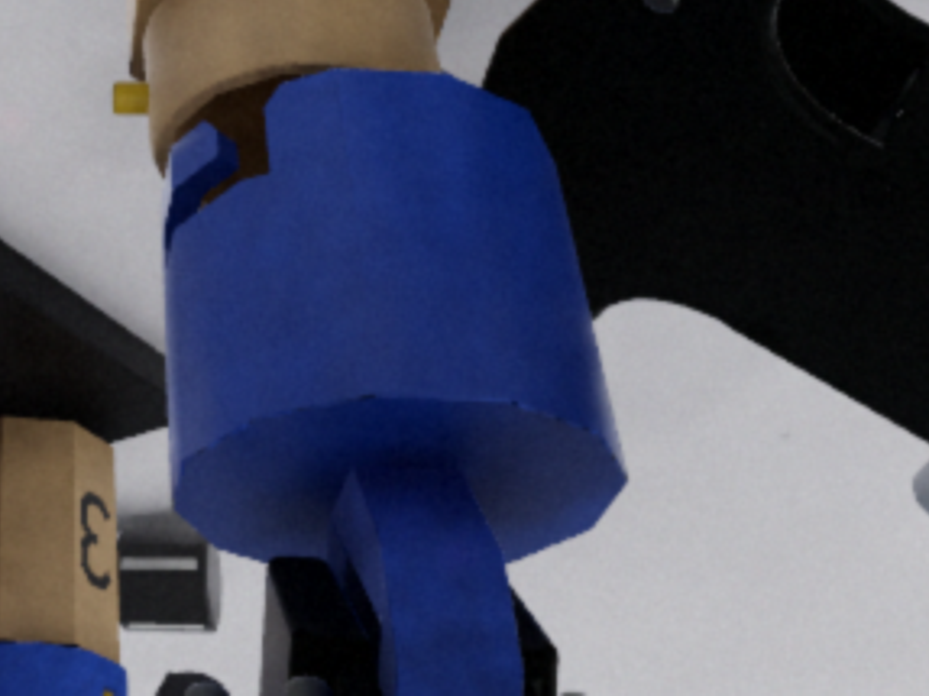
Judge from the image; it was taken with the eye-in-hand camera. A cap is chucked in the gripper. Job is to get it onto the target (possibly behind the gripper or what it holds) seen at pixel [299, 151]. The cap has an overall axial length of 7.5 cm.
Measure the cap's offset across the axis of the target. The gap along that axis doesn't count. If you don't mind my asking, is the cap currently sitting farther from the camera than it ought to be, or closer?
farther
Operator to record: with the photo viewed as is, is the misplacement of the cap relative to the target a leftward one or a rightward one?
Rightward
